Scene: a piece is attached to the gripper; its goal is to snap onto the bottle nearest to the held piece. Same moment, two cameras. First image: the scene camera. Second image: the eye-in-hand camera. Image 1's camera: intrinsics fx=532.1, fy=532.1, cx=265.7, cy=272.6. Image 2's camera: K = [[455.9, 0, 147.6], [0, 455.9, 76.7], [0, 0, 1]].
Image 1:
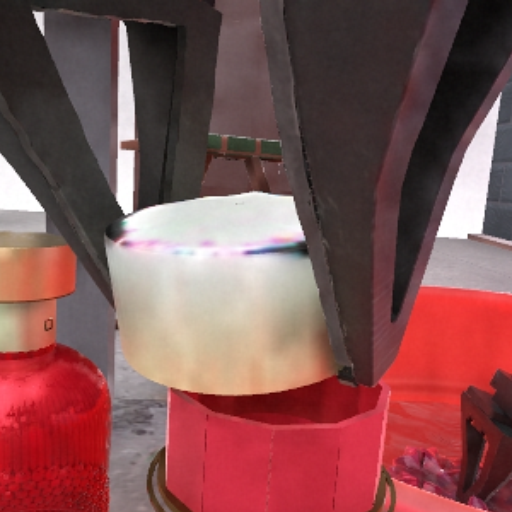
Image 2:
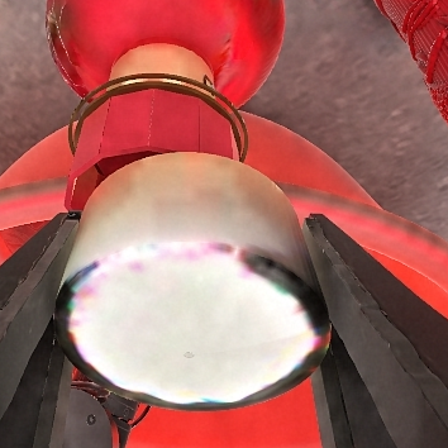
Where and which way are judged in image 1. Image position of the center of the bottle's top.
[278, 376]
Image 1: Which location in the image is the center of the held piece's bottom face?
[246, 333]
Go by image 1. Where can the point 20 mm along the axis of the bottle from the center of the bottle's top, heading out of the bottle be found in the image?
[286, 269]
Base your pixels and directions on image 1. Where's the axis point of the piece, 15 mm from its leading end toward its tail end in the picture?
[243, 257]
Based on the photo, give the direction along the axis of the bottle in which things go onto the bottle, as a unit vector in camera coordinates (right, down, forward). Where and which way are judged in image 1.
[-0.06, 0.98, 0.18]
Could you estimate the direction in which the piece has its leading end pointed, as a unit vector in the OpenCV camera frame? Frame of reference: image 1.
[0.03, 0.95, 0.32]
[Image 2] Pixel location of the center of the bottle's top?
[152, 209]
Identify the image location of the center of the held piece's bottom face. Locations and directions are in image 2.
[187, 236]
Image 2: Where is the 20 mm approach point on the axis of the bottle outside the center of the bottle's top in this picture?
[146, 298]
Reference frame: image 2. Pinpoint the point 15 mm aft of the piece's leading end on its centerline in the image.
[187, 300]
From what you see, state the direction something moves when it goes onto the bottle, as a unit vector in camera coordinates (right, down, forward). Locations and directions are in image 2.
[0.07, -0.61, 0.79]
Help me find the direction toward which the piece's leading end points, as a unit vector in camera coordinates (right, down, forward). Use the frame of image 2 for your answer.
[0.08, -0.47, 0.88]
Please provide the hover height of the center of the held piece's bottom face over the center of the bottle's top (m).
0.006
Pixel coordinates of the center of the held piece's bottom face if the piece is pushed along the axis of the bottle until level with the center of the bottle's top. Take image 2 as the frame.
[188, 210]
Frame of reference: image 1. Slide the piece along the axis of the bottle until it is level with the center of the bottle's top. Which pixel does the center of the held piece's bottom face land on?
[244, 365]
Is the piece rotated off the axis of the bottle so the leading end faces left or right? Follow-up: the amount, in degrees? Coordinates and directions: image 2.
0°
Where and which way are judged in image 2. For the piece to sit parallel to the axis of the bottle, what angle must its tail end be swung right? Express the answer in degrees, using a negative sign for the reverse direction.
0
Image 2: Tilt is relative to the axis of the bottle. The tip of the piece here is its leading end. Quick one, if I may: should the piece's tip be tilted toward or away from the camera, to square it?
Toward
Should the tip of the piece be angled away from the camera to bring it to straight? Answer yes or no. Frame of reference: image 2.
no
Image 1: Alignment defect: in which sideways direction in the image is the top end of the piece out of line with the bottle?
Left
